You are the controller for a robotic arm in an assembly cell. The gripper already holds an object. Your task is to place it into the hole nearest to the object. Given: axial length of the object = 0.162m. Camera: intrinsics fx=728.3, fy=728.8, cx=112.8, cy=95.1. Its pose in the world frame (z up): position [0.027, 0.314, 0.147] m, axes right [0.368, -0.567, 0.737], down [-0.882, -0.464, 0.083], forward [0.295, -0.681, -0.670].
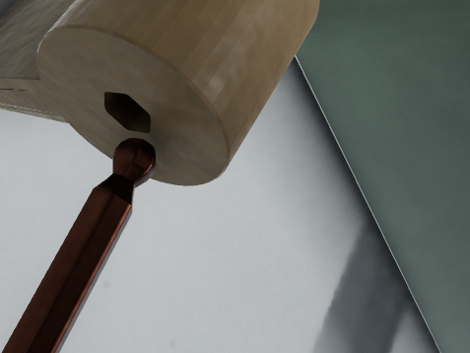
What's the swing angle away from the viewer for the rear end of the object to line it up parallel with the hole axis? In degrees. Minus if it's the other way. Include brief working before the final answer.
If it were straight, the object would be seen about 62° from end-on
It's seen about 67° from end-on
Its rear end leans 67 - 62 = 5° away from the viewer, so its leading end points toward the viewer
So: -5
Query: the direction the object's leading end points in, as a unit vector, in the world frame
[0.98, -0.19, -0.01]
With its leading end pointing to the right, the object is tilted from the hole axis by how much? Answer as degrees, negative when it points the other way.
-6
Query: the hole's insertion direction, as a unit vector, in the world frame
[0.95, -0.31, 0.00]
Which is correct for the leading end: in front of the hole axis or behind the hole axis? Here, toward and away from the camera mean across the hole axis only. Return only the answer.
Behind
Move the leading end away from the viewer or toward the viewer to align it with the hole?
Toward
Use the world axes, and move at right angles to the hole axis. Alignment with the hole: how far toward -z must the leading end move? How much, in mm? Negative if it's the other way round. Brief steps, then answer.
Move to the right ≈ -6.0 mm, along [-0.23, -0.70, 0.68]
Move away from the viewer ≈ -1.7 mm, along [-0.21, -0.65, -0.73]
z: -6.0 × 0.68 + -1.7 × -0.73 = -2.8 mm
So: 2.8
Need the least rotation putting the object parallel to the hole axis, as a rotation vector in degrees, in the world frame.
[0, -1, -7]
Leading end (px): (143, 144)
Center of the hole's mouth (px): (127, 112)
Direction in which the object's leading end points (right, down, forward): [0.46, -0.78, 0.42]
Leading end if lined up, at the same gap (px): (120, 122)
